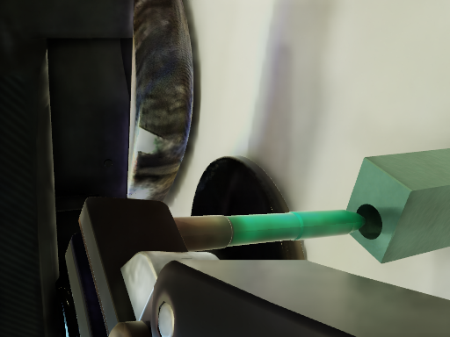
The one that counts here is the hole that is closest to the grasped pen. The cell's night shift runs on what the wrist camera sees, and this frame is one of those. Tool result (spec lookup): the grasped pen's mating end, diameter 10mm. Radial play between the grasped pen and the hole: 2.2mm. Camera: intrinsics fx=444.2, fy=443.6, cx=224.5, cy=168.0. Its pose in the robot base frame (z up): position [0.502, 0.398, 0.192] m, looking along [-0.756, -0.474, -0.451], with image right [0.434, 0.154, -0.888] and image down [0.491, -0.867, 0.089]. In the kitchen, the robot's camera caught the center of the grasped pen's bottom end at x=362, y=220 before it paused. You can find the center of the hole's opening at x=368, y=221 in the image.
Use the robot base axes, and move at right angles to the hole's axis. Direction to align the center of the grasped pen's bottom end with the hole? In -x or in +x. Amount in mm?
+x, 1.8 mm
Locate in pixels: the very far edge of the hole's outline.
x=356, y=224
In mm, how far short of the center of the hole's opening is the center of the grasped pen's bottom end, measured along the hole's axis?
1.2 mm
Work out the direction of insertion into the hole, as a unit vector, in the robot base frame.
[0.00, 0.00, -1.00]
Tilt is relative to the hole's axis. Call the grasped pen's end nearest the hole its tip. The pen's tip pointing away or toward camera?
away
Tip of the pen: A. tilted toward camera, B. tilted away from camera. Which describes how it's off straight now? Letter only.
B
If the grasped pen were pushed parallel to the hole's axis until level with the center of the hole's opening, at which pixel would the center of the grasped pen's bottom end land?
x=365, y=220
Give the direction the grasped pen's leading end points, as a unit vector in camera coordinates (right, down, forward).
[0.78, 0.03, 0.63]
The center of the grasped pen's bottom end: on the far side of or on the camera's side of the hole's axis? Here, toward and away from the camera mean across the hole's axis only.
far side
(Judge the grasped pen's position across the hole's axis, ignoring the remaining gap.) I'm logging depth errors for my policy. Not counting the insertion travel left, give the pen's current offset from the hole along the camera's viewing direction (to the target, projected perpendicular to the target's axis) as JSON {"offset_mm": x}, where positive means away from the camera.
{"offset_mm": 1.7}
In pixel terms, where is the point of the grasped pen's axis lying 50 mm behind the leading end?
x=276, y=227
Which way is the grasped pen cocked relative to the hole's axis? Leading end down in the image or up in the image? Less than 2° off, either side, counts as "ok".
down
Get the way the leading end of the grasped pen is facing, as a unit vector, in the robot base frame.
[-0.12, -0.20, -0.97]
